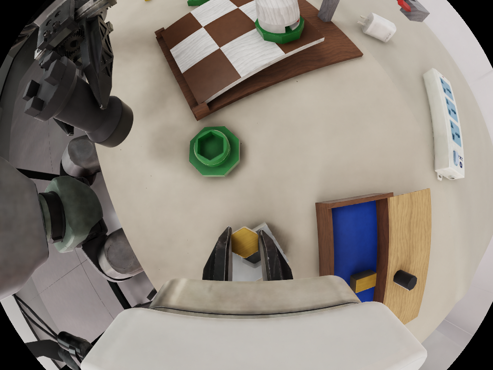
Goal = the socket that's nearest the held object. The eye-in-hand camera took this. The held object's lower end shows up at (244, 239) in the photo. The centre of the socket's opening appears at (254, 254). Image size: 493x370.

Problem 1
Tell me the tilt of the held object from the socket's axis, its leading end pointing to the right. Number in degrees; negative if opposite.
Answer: -1
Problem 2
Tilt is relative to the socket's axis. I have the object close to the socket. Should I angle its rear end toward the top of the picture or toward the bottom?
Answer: Bottom
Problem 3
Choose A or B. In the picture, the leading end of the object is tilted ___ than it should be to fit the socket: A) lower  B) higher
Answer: A
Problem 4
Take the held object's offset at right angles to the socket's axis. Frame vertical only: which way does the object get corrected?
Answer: Toward the bottom
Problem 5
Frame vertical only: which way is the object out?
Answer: Toward the top
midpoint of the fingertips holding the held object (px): (244, 232)
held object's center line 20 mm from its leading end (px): (244, 243)
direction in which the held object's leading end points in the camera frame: [0.00, 0.17, 0.99]
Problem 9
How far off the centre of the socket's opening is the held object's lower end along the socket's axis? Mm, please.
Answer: Can't tell exactly from this far: roughly 0 to 13 mm. A closer look would help.
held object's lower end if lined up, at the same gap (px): (254, 256)
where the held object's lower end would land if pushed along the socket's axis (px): (244, 238)
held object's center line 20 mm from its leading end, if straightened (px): (244, 246)
